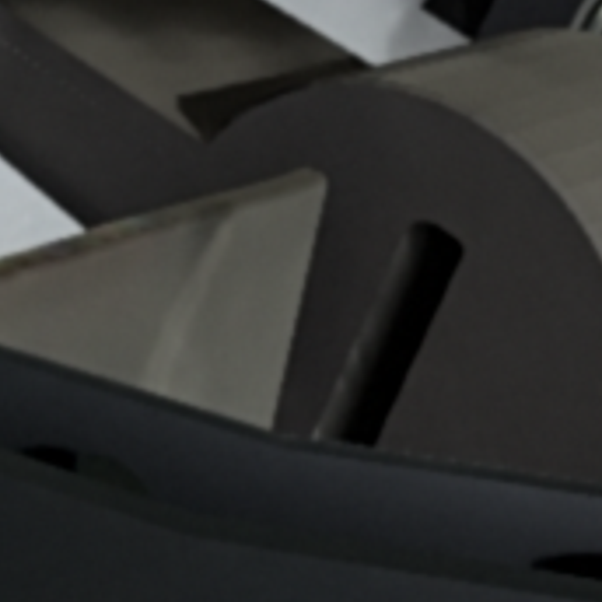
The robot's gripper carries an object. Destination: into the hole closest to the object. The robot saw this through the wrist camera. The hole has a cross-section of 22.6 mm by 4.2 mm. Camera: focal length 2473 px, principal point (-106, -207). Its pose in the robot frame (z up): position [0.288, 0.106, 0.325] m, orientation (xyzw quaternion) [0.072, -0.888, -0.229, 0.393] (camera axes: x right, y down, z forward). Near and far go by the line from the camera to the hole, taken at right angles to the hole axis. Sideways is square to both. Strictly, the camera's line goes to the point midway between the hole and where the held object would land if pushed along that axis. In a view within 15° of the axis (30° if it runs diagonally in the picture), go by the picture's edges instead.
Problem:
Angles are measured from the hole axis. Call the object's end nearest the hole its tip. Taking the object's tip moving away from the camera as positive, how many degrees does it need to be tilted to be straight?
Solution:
-4°
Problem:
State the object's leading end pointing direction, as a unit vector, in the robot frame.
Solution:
[-1.00, 0.04, -0.06]
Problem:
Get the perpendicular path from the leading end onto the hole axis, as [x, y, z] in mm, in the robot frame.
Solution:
[0.0, 3.4, 3.6]
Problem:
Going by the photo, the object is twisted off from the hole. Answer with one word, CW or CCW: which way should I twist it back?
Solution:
CW
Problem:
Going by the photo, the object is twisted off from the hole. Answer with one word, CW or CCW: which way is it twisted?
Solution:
CCW
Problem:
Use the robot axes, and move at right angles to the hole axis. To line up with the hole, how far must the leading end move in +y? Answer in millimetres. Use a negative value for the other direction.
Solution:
+3.4
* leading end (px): (284, 321)
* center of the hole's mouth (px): (376, 369)
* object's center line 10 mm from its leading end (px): (200, 355)
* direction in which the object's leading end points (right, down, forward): [0.63, -0.04, 0.78]
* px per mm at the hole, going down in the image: 15.8
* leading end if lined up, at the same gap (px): (307, 397)
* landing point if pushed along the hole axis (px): (354, 295)
